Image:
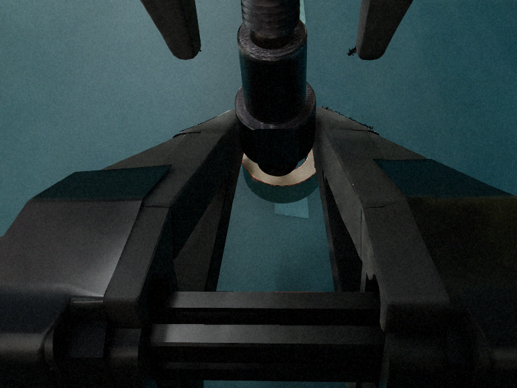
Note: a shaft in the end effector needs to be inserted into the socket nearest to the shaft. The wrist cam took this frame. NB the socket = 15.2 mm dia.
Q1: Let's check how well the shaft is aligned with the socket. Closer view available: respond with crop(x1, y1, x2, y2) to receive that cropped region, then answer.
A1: crop(190, 30, 400, 240)
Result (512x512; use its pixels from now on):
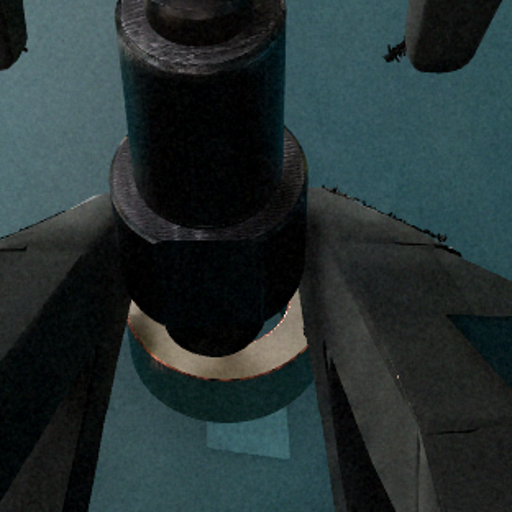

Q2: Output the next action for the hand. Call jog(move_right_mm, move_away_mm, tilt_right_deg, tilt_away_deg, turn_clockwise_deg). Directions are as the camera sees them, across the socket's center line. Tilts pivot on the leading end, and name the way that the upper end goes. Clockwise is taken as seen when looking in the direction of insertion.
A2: jog(1.6, 7.4, 0, 0, 0)
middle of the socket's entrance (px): (226, 293)
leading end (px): (213, 320)
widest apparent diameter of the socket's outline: 126 px
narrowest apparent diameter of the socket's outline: 104 px
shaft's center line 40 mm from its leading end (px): (201, 76)
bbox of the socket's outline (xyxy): [162, 241, 288, 346]
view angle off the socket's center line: 35 degrees
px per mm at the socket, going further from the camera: 6.8

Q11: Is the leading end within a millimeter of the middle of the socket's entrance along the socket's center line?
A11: no
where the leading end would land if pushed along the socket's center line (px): (214, 344)
